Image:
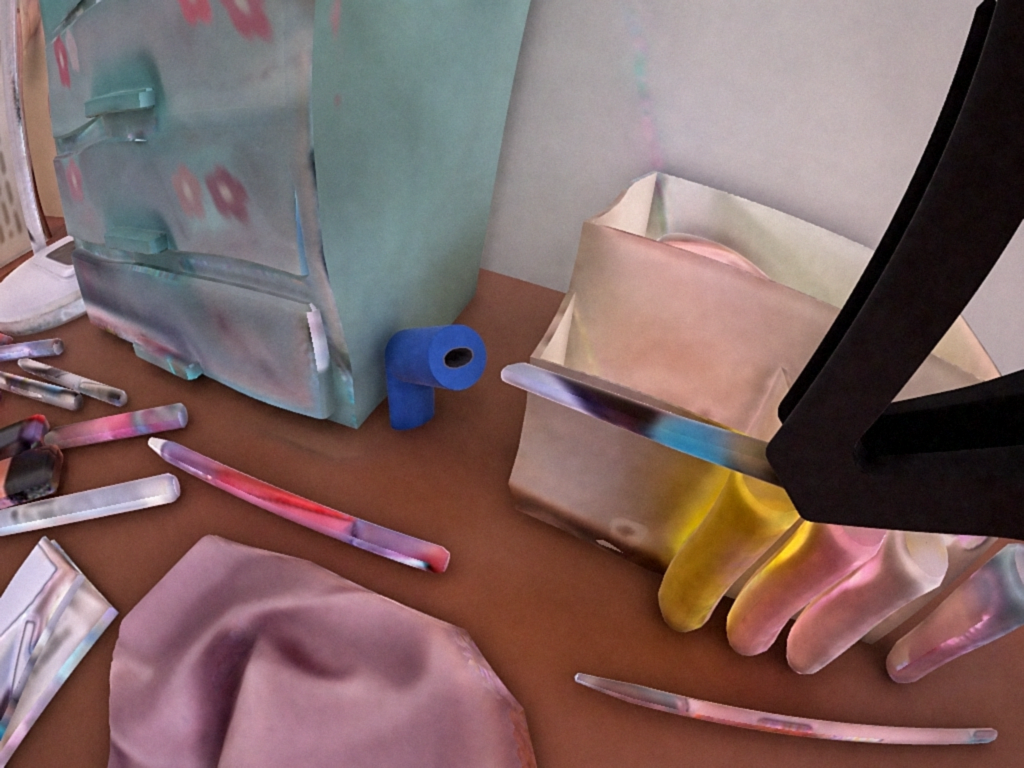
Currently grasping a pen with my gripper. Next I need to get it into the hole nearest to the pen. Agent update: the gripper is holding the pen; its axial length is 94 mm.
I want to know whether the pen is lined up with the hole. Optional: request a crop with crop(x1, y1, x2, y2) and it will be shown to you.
crop(350, 240, 640, 530)
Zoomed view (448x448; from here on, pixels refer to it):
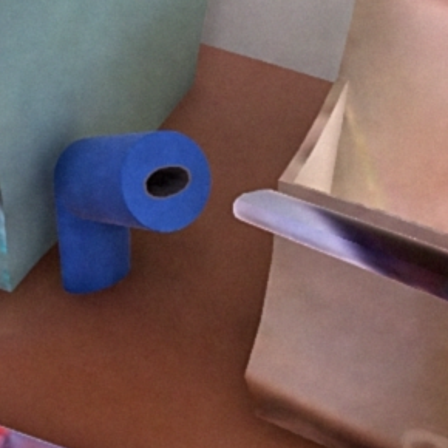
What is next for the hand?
Swing the pen's rear end 10 degrees toward the top of the picture and 11 degrees nearer to the camera, pivoting on its leading end. Move the pen 3 mm toward the top of the picture and 3 mm further from the camera. Then guide it straight in.
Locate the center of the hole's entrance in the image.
[167, 181]
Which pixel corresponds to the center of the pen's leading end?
[247, 201]
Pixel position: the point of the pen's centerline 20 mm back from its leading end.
[343, 234]
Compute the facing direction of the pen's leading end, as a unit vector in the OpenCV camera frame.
[-0.68, -0.25, 0.69]
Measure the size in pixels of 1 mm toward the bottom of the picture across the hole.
5.0
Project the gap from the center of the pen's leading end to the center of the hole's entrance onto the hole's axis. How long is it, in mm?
33 mm
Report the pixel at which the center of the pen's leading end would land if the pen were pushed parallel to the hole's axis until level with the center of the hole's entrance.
[153, 194]
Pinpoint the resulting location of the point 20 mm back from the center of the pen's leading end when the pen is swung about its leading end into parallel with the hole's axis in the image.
[328, 208]
